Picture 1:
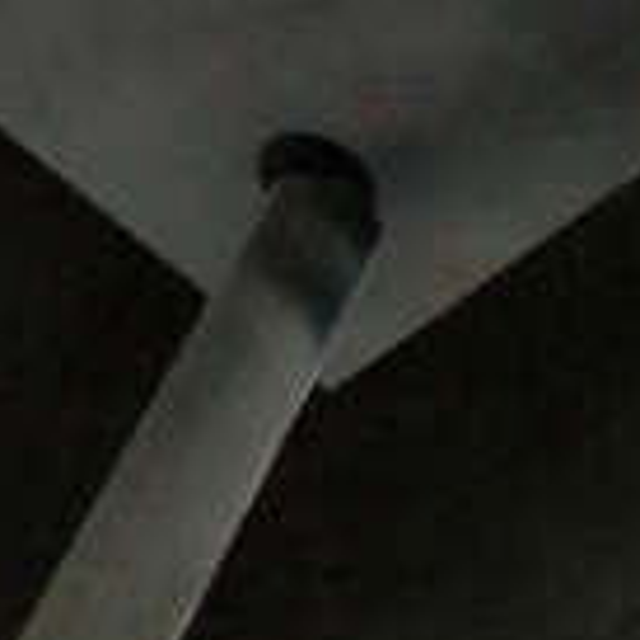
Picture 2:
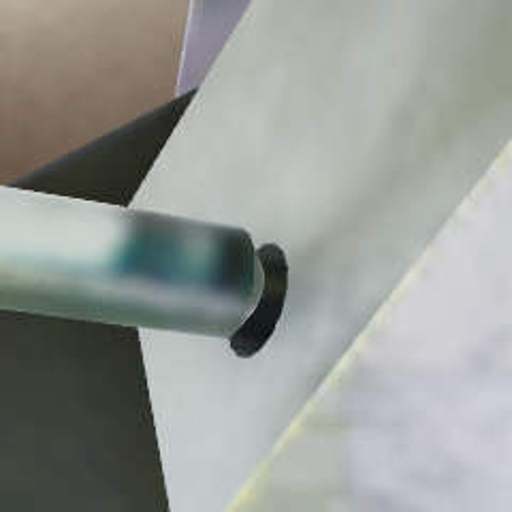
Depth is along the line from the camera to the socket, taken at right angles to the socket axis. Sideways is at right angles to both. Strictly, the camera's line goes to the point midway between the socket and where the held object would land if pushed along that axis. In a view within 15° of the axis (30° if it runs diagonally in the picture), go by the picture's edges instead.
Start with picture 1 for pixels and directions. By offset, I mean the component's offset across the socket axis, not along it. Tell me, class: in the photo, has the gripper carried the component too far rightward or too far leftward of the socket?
It has carried it too far rightward.
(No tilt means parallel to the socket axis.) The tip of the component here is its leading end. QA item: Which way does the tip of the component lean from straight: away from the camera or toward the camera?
The tip leans 7° toward the camera.
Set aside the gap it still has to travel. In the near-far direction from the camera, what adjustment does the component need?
Move it farther from the camera.
